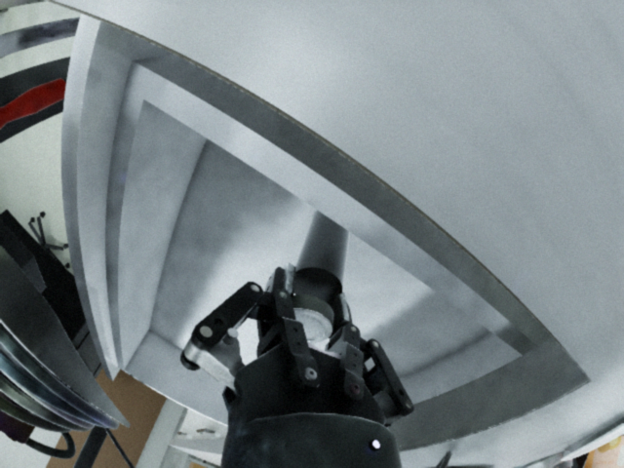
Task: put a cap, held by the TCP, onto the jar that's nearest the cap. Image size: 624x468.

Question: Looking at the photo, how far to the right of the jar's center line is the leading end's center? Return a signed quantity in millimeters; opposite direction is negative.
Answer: -3.0
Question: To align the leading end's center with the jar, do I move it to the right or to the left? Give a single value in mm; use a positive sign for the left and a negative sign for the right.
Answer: -3.0
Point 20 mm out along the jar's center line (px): (311, 307)
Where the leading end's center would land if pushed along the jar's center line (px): (311, 289)
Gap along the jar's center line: 23.4 mm
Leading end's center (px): (305, 313)
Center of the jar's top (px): (315, 287)
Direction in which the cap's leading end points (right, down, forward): [0.12, -0.58, 0.80]
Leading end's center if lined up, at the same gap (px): (310, 311)
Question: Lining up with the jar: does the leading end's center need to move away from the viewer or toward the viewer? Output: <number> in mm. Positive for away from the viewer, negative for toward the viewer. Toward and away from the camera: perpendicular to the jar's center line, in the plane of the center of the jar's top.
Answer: -3.9
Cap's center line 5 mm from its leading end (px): (304, 319)
